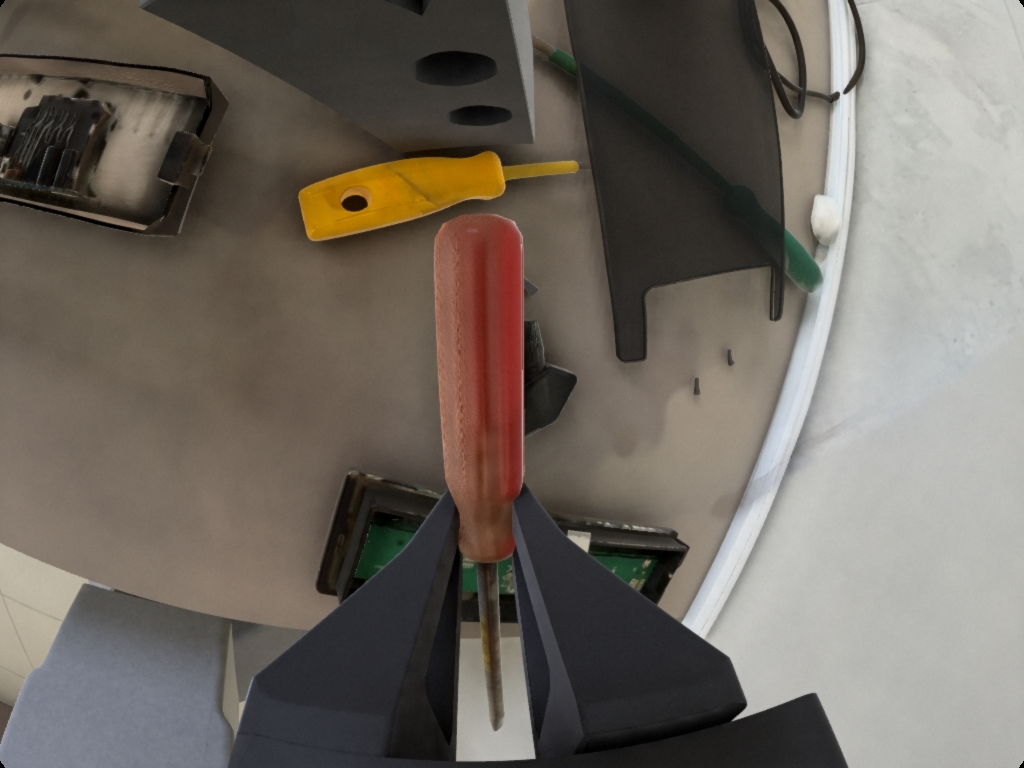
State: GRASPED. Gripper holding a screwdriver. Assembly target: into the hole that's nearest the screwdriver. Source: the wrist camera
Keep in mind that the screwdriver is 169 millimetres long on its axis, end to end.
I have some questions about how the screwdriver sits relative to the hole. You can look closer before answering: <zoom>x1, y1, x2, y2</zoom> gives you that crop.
<zoom>160, 30, 760, 630</zoom>
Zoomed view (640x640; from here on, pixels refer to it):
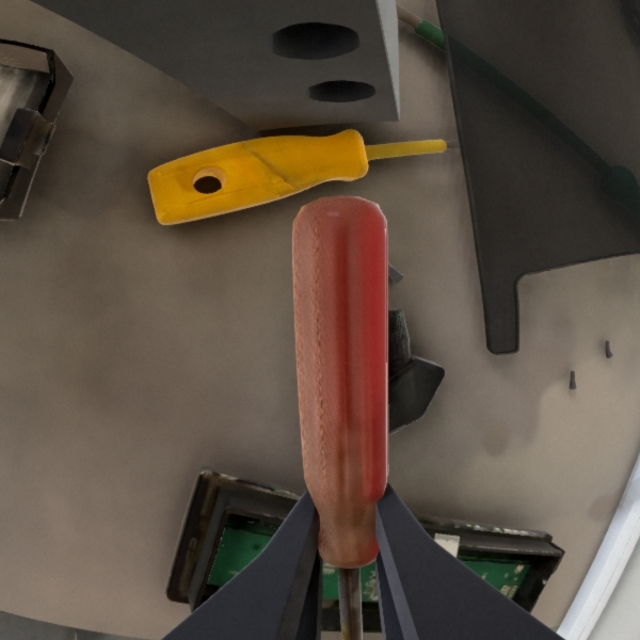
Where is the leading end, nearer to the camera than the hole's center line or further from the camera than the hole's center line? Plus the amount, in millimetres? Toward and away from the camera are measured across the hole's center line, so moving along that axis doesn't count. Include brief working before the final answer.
Leading end at (340, 195), hole at (313, 42)
Gap along the axis ≈ 34.1 mm
Pushed straight in, it lands at (339, 32)
Its miss has a component of 9.4 px nearer to the camera
Scale that way ≈ 2.02 px/mm
Offset = 9.4 / 2.02 = 4.7 mm
=> nearer, 4.7 mm
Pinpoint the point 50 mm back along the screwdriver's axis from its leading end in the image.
(346, 445)
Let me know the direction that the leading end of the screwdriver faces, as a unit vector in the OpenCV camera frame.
[-0.01, -0.96, -0.28]
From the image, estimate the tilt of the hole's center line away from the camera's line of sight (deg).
65°
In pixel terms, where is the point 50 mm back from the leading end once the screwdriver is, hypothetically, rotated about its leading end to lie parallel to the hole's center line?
(346, 445)
